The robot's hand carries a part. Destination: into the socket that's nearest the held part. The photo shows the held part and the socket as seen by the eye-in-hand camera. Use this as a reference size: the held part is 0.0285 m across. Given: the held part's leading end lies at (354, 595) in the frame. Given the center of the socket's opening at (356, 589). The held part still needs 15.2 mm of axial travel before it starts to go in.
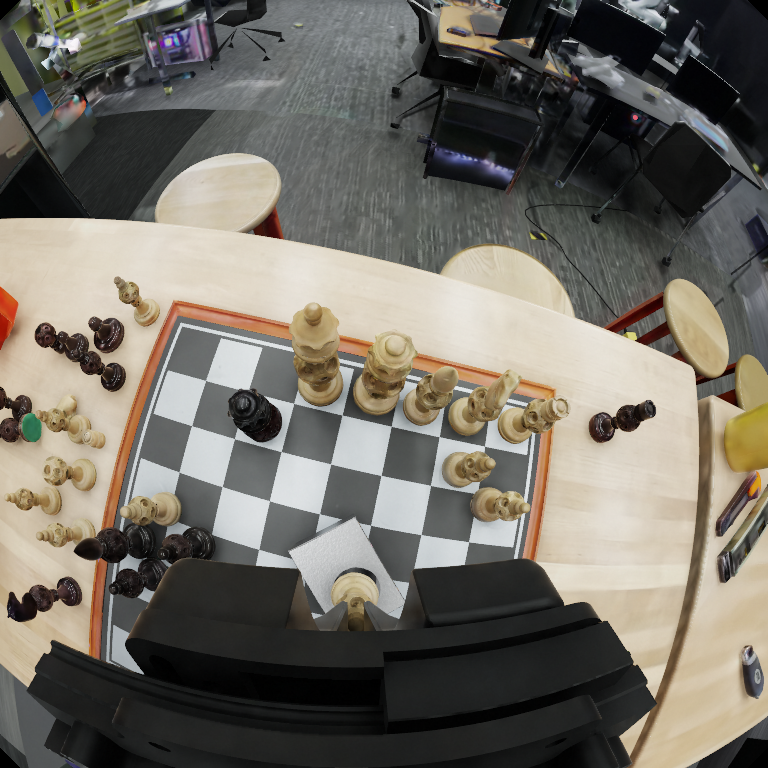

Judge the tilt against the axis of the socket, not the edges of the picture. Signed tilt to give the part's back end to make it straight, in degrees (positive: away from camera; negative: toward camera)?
+4°
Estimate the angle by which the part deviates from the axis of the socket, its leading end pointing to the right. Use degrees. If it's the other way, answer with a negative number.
1
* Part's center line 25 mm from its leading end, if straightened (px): (355, 607)
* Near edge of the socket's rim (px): (353, 567)
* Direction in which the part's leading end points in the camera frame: [-0.09, 0.36, 0.93]
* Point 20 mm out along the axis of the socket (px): (357, 598)
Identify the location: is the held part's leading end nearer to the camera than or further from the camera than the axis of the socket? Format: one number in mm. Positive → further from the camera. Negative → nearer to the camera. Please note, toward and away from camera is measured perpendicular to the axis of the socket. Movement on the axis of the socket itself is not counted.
-0.9
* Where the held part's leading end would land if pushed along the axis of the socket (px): (353, 588)
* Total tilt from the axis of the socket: 4 degrees
